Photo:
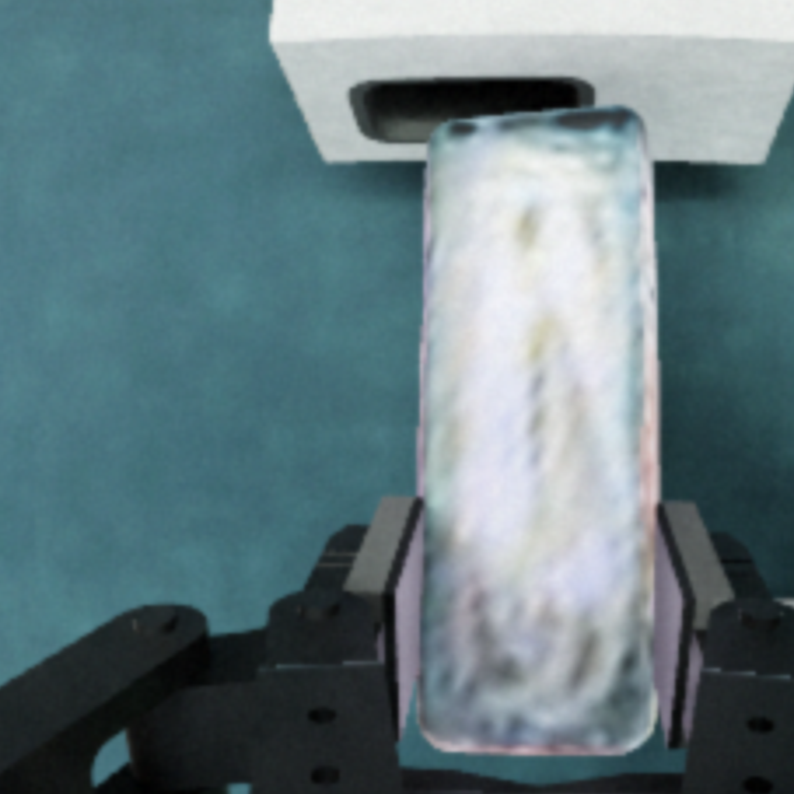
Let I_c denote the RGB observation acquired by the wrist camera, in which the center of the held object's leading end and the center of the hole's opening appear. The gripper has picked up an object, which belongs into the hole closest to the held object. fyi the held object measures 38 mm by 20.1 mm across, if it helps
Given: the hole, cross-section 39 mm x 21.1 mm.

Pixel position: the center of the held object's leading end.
[539, 130]

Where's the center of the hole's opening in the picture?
[472, 111]

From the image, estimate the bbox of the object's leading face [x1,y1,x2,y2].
[430, 95, 643, 161]

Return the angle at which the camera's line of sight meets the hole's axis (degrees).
60

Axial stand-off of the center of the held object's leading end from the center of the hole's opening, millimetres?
6.5 mm

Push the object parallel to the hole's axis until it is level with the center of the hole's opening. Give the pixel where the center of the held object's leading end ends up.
[539, 98]

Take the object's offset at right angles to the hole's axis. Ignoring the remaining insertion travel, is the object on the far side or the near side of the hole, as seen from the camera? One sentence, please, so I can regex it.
It is on the near side.

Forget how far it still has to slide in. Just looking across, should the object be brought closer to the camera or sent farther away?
farther away

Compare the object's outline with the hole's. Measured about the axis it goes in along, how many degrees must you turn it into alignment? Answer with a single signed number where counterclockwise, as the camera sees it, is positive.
-11 degrees

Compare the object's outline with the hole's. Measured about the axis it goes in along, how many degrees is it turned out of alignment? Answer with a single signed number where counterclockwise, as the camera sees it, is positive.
+11 degrees

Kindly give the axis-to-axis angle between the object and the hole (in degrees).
1
